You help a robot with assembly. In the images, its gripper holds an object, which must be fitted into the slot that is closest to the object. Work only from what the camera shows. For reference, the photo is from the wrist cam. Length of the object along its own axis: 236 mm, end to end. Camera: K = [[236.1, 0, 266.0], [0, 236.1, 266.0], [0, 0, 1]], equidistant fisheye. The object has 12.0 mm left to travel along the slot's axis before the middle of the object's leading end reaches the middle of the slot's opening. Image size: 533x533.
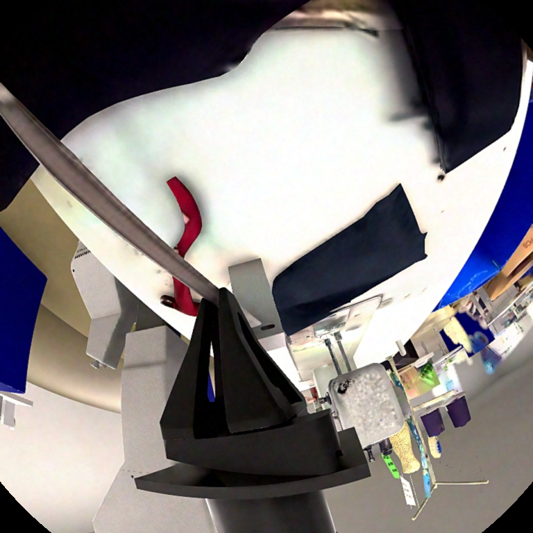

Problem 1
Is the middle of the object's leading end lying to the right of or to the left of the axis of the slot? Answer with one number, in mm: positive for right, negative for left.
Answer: -9
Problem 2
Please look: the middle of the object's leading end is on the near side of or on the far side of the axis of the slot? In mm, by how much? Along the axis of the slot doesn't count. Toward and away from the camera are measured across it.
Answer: 0 mm
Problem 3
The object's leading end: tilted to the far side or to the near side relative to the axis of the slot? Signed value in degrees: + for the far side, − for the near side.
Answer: +8
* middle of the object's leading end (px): [255, 325]
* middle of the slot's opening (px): [267, 327]
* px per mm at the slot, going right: 1.1
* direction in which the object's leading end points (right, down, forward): [0.28, 0.45, 0.85]
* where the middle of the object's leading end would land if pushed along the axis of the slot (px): [258, 331]
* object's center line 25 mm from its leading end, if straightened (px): [250, 311]
